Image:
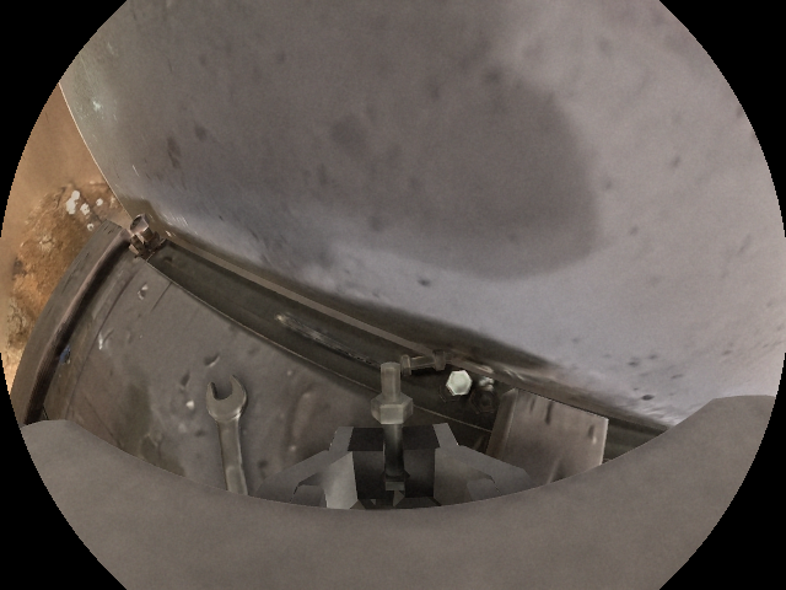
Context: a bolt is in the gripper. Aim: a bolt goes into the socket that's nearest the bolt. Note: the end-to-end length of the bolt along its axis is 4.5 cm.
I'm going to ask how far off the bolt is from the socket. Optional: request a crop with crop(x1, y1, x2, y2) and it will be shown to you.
crop(310, 330, 520, 540)
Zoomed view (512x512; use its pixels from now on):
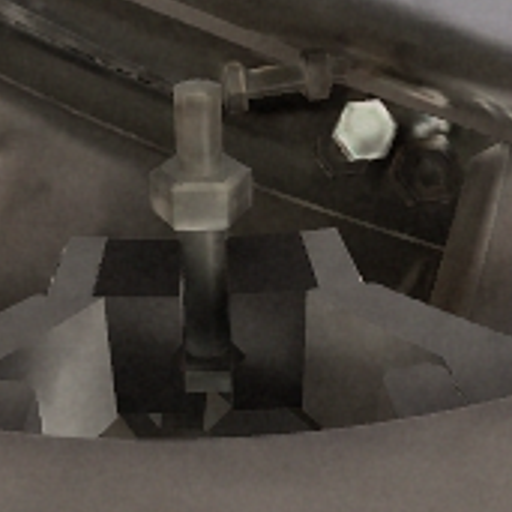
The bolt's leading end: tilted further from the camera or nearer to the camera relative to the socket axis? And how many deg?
Further, 7 degrees
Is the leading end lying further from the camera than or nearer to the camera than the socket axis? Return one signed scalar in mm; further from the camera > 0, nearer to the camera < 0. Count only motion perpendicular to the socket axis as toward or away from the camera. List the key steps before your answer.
Leading end at [207, 370], socket at [184, 404]
Gap along the axis ≈ 4.4 mm
Pushed straight in, it lands at [205, 392]
Its miss has a component of 13.6 px further from the camera
Scale that way ≈ 4.0 px/mm
Offset = 13.6 / 4.0 = 3.4 mm
Answer: 3.4
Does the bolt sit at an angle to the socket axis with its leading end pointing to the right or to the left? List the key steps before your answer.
Leading end at [207, 370]
30 mm back along its center line: [201, 194]
If it were straight, that would be at [224, 183]
The difference has a component of 22.5 px to the left
At about 7.95 px/mm, that's 22.5 / 7.95 = 2.8 mm
Its tail end leans asin(2.8 / 30) = 5° that way, so its leading end points to the right
Answer: Right
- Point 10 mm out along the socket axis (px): [189, 350]
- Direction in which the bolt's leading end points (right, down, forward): [0.03, 1.00, 0.07]
